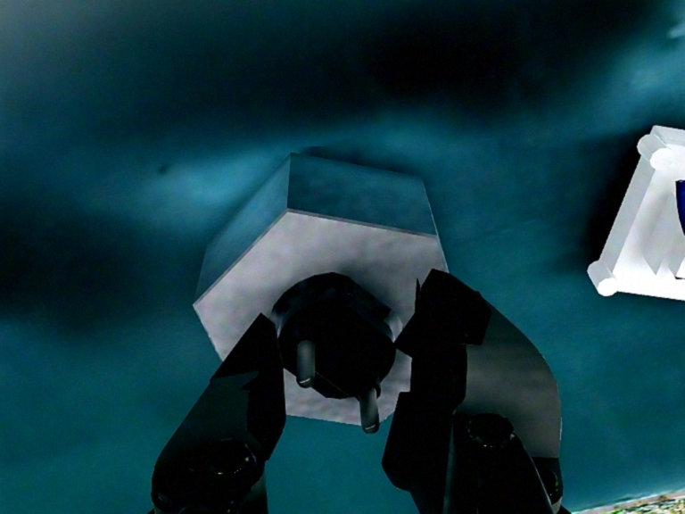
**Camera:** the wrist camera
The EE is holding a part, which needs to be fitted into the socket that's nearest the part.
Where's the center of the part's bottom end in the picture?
x=335, y=337
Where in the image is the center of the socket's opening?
x=334, y=329
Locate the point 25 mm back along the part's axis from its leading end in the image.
x=338, y=399
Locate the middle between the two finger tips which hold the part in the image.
x=336, y=340
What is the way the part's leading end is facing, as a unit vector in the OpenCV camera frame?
[-0.03, -0.45, 0.89]
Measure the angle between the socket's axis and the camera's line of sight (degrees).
37°
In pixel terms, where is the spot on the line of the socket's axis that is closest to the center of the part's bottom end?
x=335, y=337
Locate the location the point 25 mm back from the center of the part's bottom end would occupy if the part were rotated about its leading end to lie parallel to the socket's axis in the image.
x=338, y=406
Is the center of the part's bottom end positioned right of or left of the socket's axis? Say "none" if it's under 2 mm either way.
none
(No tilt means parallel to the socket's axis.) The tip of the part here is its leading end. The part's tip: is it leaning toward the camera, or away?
away
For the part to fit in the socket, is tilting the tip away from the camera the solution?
No
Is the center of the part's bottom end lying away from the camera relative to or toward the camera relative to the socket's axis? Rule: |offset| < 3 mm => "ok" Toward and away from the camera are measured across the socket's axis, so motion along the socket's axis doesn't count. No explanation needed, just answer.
ok
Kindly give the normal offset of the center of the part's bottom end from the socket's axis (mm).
0 mm
